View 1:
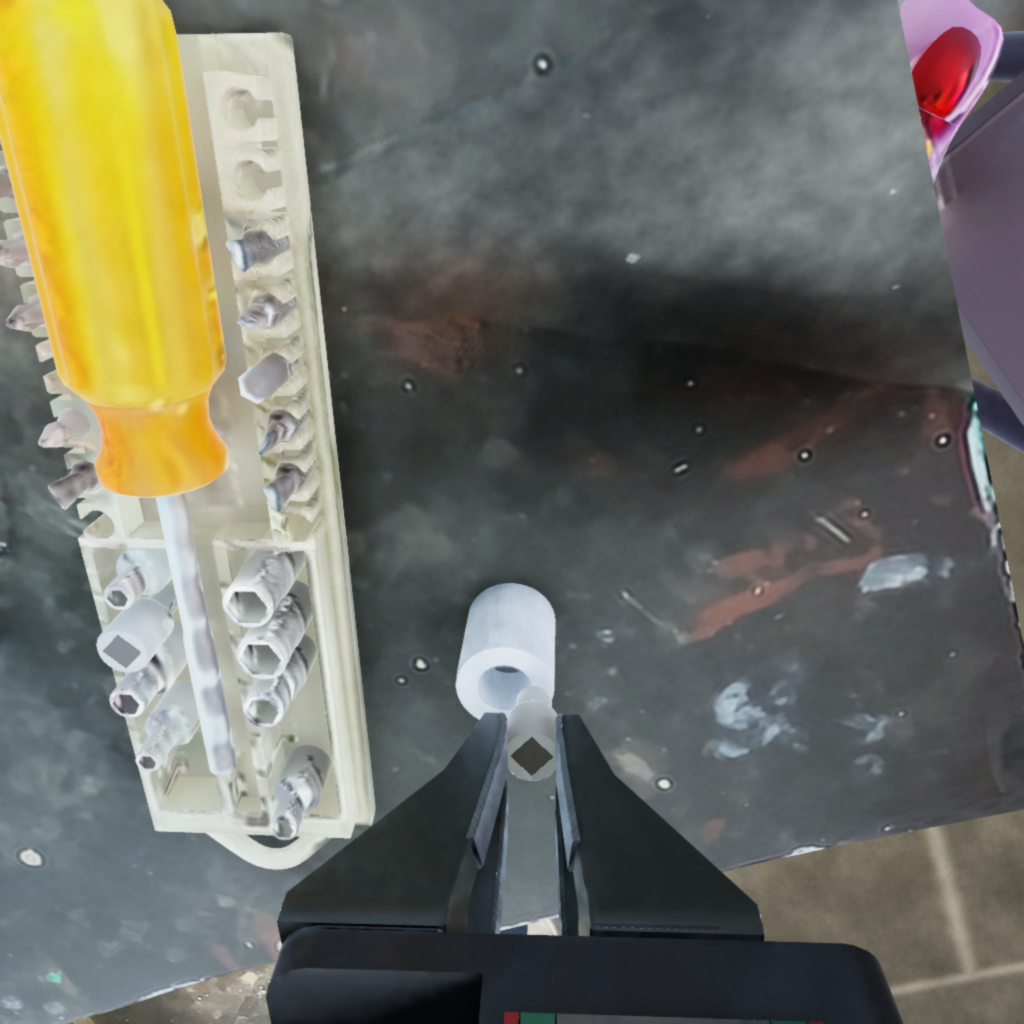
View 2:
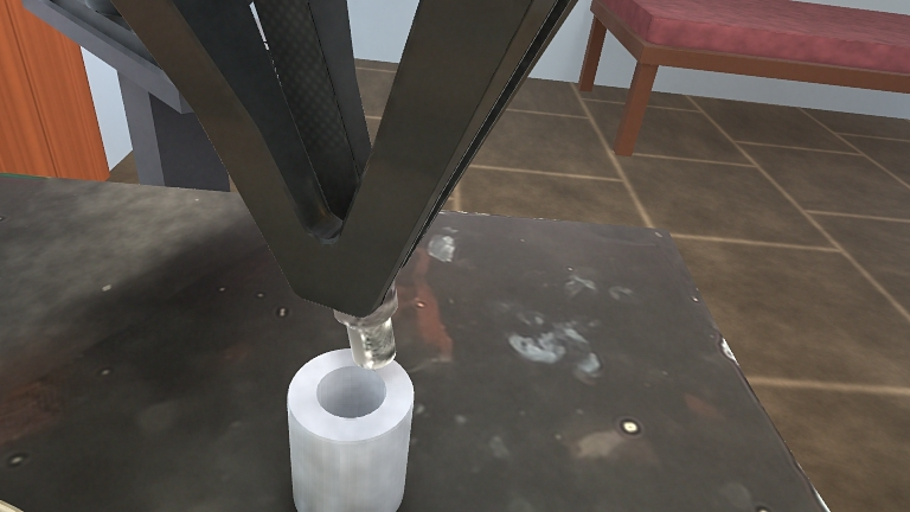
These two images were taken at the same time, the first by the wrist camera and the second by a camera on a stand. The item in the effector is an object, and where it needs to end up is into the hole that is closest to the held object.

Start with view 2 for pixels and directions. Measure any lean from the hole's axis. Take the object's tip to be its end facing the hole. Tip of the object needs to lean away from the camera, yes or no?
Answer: Yes

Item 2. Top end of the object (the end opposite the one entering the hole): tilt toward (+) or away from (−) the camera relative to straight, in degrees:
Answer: -6°

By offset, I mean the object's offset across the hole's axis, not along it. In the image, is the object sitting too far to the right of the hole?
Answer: Yes

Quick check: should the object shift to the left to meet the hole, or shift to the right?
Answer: It should shift to the left.

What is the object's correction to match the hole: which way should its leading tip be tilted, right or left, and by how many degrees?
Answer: Left, 10 degrees

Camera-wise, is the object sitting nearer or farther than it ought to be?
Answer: farther

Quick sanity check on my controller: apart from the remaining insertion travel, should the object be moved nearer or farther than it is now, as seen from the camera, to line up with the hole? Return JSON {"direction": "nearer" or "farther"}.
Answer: {"direction": "nearer"}

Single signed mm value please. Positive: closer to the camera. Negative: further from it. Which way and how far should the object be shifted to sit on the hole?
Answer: 6.0
